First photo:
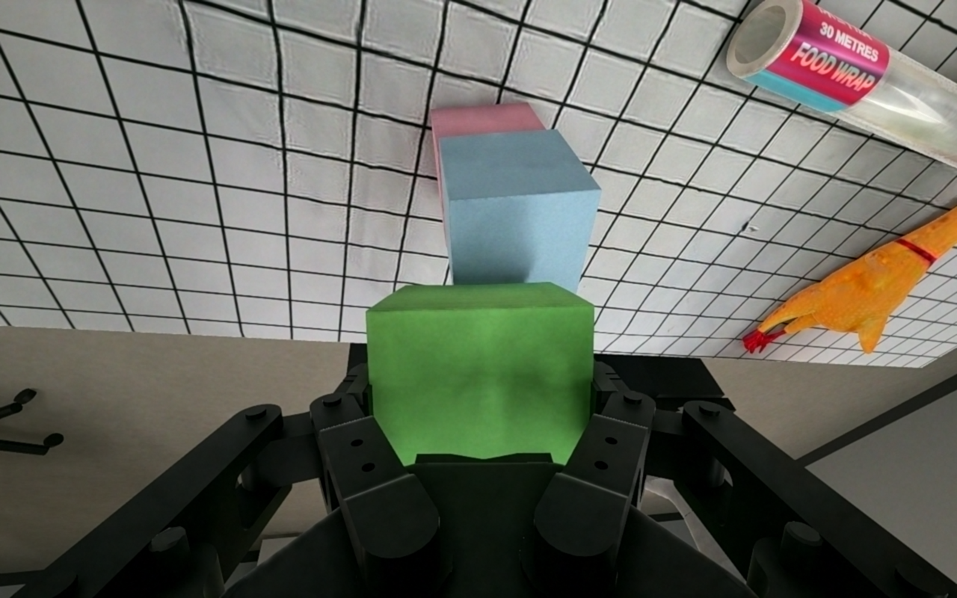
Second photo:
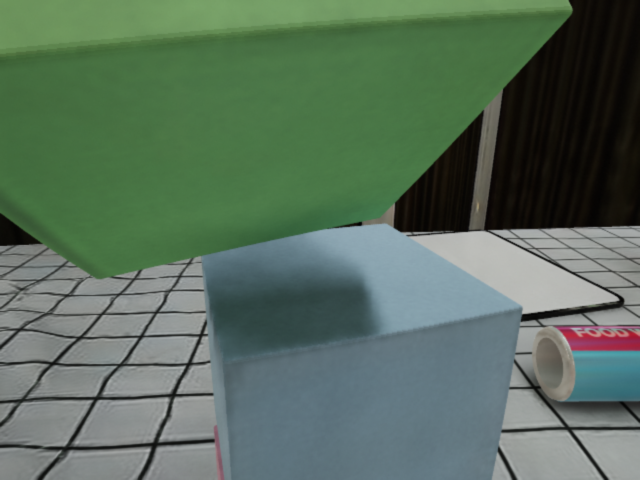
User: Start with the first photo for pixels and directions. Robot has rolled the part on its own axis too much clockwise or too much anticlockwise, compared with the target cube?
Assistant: clockwise

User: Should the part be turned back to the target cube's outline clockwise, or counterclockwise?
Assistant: counterclockwise

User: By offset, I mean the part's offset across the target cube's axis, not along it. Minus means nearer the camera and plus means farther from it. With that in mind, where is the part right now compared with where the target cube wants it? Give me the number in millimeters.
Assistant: +26.6 mm

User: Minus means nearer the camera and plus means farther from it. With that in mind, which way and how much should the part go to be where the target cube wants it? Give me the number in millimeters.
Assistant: -26.6 mm

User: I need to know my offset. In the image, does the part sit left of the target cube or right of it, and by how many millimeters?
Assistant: Left of it, 32.1 mm

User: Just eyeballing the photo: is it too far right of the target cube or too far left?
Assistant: It's too far left.

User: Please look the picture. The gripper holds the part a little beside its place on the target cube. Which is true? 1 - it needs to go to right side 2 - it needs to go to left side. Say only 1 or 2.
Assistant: 1

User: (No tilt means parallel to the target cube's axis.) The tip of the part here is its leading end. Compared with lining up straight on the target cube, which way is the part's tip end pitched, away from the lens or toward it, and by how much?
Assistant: Away from the lens, 37°

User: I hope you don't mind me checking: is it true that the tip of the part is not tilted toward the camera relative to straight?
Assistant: Yes
